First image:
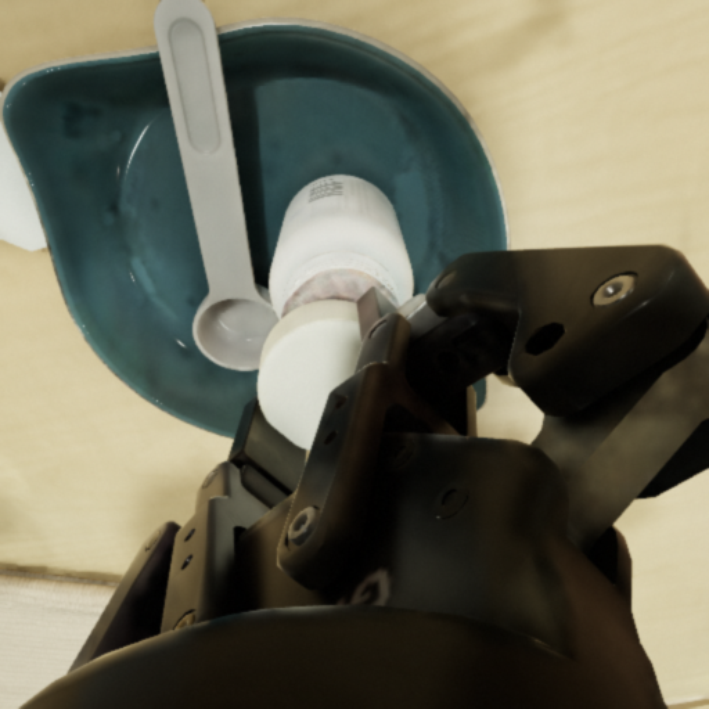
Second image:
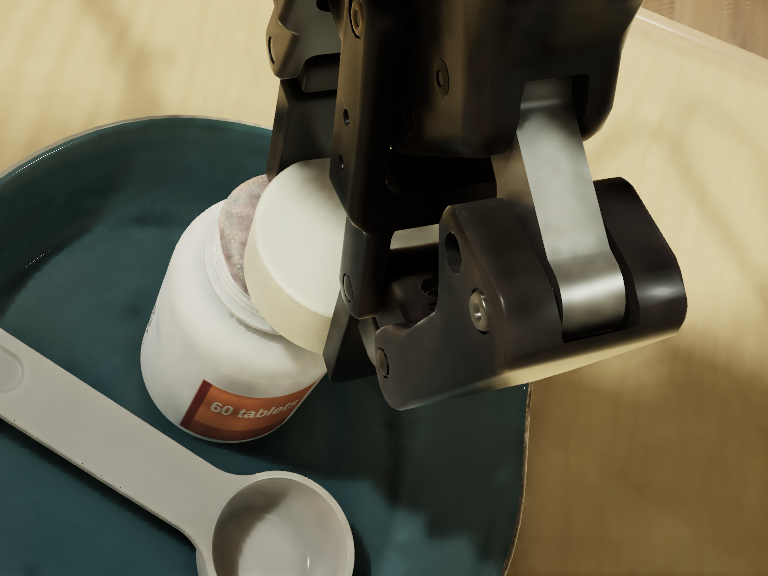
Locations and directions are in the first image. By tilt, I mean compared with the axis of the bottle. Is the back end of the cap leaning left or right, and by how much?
Right, 3°
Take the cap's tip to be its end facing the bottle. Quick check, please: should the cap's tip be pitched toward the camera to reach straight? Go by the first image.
Yes
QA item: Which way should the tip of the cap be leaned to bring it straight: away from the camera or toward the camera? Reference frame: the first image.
The tip should be leaned 7° toward the camera.
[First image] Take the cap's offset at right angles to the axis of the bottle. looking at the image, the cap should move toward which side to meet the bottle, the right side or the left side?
the right side
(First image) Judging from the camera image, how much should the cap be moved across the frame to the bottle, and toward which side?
3.3 mm toward the right
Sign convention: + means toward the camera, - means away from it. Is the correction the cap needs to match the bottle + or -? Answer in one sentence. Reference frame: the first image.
The correction is +.
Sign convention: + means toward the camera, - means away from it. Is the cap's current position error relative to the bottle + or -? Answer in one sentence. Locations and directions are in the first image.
The error is -.
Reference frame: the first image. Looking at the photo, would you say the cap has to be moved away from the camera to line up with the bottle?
No
